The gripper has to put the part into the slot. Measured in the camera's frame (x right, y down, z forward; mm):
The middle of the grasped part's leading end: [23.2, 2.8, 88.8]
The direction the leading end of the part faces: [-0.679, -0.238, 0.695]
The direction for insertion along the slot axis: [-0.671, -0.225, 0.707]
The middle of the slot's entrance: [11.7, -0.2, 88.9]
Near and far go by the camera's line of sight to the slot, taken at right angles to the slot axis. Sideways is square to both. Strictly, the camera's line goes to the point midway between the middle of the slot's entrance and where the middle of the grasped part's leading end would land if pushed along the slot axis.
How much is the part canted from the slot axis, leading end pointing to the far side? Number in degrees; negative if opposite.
-1

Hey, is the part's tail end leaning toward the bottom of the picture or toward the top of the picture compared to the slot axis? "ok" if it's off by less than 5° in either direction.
ok

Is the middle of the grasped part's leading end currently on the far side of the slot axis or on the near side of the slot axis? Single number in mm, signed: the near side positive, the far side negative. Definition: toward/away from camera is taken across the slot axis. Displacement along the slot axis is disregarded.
-8
